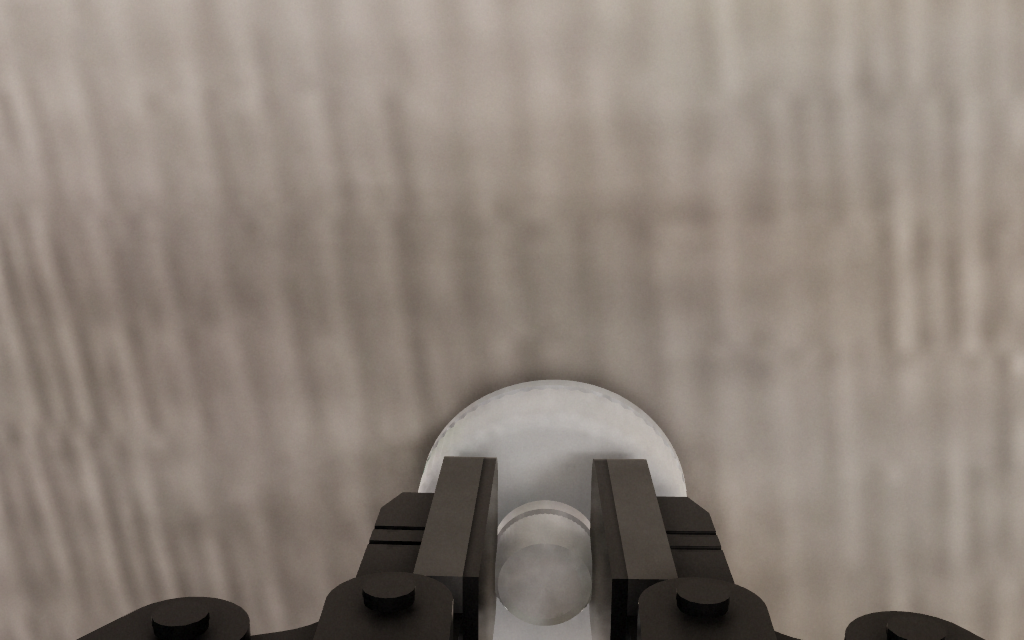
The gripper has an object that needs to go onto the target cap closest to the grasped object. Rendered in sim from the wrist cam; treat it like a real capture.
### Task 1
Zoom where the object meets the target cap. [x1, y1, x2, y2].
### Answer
[310, 170, 780, 640]
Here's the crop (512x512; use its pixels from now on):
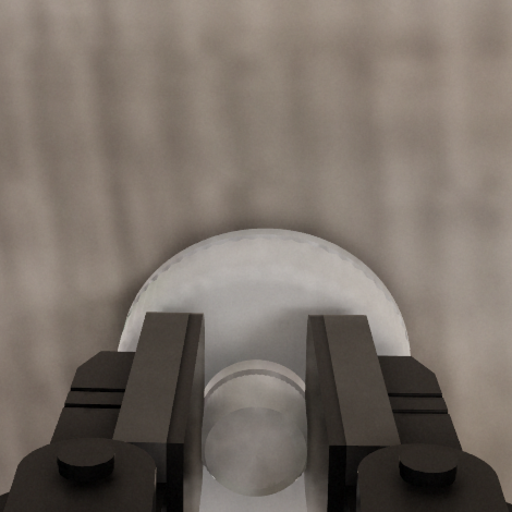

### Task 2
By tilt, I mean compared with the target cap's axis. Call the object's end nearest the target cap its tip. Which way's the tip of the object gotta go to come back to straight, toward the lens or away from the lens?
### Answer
Toward

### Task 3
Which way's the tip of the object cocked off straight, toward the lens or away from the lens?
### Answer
Away

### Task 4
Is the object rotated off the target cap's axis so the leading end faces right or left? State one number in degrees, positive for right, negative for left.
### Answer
-1

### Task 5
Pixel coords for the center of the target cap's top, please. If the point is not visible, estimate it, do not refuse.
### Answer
[261, 407]

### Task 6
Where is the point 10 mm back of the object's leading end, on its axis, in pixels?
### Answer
[255, 451]

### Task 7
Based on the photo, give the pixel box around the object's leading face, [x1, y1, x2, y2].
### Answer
[199, 359, 313, 460]

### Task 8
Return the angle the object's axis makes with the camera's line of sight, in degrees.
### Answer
28

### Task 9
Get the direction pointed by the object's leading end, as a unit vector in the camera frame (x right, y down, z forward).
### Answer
[0.04, -0.30, 0.95]

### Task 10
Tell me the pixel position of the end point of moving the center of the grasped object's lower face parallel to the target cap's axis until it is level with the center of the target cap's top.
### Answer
[256, 405]
